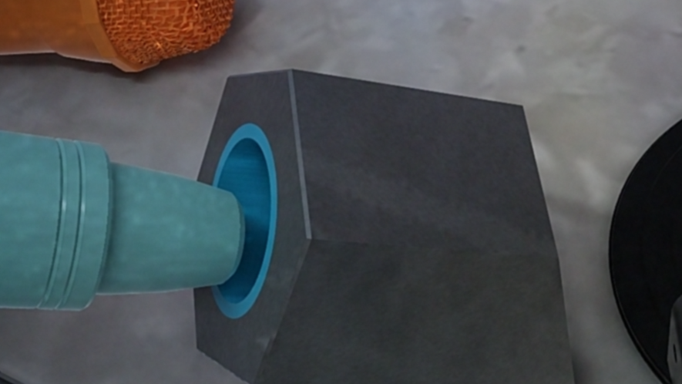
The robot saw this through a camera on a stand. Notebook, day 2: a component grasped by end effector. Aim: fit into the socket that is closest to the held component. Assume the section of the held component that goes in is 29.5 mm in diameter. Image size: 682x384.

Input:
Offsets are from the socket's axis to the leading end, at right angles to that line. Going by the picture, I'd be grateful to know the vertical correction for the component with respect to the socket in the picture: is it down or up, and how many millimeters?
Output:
Up, 3.5 mm

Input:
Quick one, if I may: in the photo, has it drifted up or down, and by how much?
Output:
Down, 3.5 mm

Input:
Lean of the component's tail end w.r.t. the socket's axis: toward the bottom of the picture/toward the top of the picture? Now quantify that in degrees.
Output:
Up, 1 degree

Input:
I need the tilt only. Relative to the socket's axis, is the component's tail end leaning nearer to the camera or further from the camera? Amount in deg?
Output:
0 degrees

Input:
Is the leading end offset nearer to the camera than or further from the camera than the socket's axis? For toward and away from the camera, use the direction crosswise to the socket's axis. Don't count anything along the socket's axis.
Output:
Nearer

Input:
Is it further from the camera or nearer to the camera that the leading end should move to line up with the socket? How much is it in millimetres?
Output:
Further, 1.4 mm
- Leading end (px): [230, 238]
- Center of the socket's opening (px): [238, 220]
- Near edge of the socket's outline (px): [270, 221]
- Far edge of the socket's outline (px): [211, 218]
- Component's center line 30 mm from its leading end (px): [68, 224]
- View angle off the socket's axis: 70 degrees
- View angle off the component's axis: 70 degrees
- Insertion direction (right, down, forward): [0.89, 0.10, 0.45]
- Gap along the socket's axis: 1.8 mm
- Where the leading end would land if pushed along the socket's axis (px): [239, 238]
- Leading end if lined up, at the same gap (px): [230, 219]
